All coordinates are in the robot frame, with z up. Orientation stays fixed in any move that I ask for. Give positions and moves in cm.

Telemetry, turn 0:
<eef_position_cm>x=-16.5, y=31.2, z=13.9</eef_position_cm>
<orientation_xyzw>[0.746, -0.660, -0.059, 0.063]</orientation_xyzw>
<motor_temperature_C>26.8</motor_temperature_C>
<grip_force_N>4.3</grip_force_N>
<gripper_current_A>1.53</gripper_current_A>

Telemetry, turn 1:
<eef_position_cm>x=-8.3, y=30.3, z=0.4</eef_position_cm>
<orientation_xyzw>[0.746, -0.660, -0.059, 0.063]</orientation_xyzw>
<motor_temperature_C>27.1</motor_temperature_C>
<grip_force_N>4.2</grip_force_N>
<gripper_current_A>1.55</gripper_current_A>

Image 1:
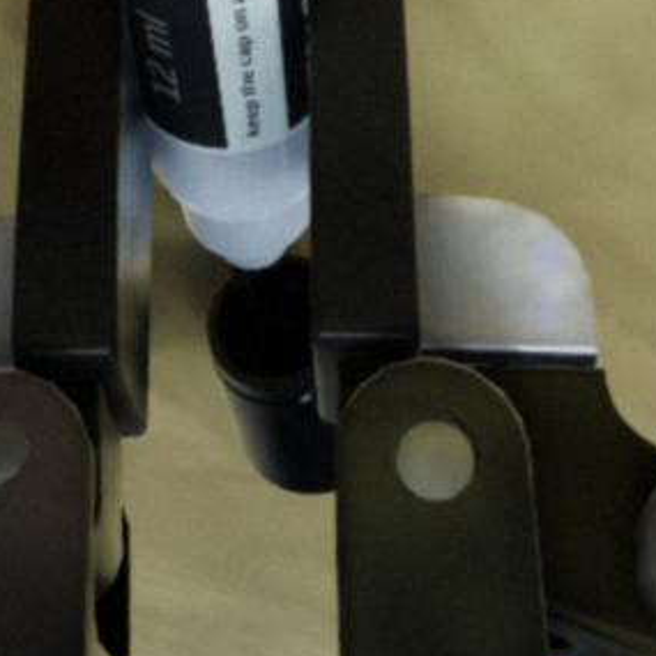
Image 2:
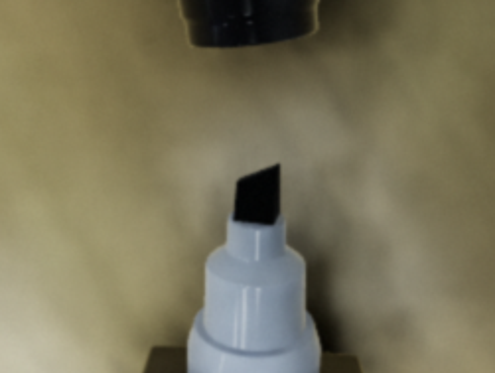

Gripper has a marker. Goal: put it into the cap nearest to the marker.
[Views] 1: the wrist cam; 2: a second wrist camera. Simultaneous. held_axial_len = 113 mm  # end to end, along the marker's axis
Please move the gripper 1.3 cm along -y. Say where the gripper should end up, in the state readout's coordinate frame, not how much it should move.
x=-8.3, y=29.0, z=0.4
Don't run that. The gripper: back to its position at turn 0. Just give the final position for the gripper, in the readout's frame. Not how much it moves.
x=-16.5, y=31.2, z=13.9
